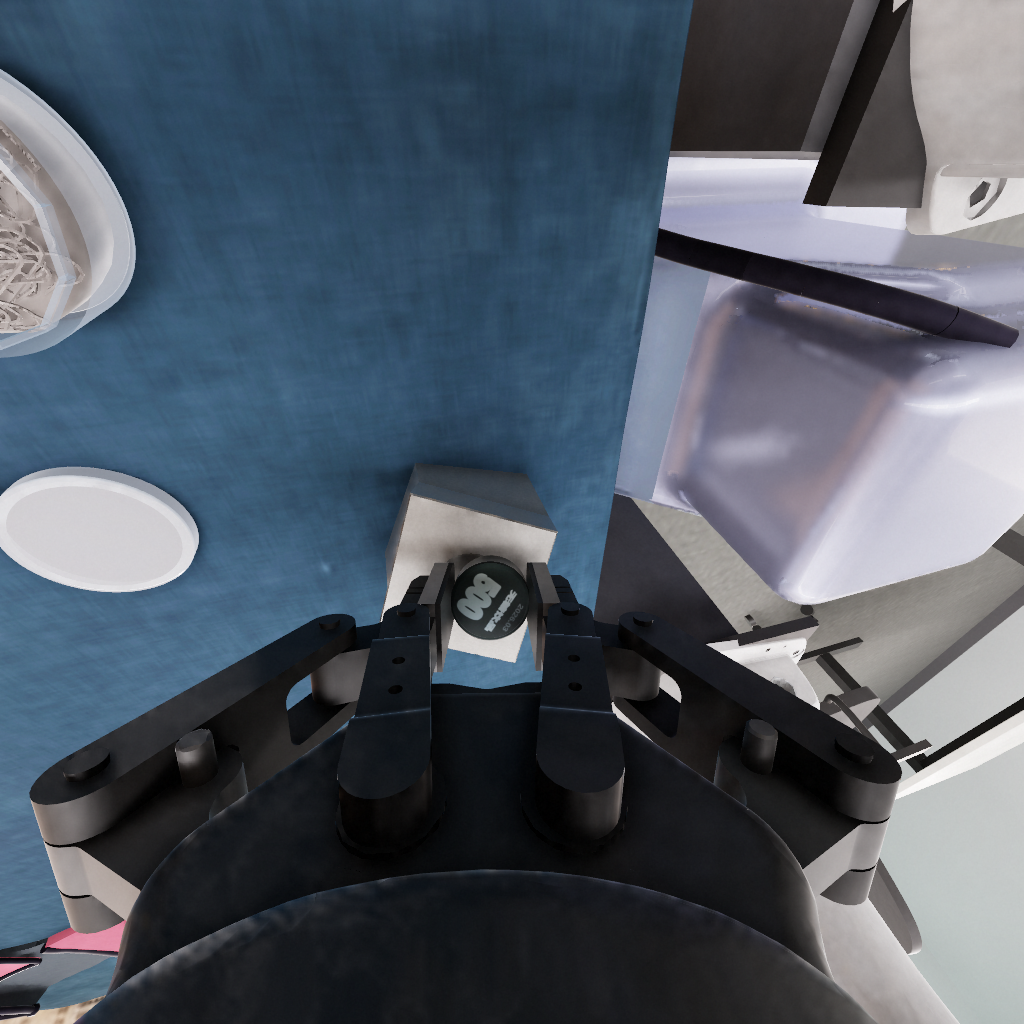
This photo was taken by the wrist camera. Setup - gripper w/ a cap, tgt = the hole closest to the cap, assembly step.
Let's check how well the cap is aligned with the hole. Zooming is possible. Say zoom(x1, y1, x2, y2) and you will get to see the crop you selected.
zoom(390, 500, 580, 690)
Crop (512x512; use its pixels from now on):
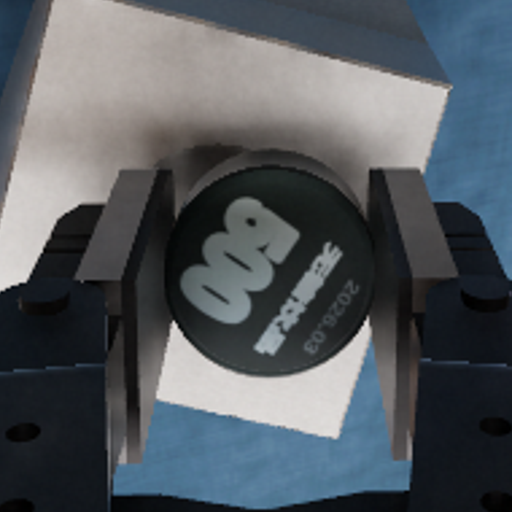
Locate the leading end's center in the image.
(271, 246)
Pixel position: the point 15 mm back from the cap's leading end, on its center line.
(270, 273)
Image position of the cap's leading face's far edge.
(269, 343)
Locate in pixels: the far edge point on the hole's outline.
(216, 329)
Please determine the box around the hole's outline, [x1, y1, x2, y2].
[116, 144, 317, 329]
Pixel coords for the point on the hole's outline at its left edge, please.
(115, 238)
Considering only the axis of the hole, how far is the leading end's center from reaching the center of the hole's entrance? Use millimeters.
3 mm
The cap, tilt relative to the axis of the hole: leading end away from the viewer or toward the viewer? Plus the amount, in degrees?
away, 11°
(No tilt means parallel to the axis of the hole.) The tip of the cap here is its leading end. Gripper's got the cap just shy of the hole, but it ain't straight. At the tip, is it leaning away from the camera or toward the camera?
Away
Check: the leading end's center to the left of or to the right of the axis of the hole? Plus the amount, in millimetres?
right, 8 mm
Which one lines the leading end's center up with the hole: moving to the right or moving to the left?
left
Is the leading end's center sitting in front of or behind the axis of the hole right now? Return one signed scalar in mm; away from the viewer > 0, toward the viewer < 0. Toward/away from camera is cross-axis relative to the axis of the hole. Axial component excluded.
0
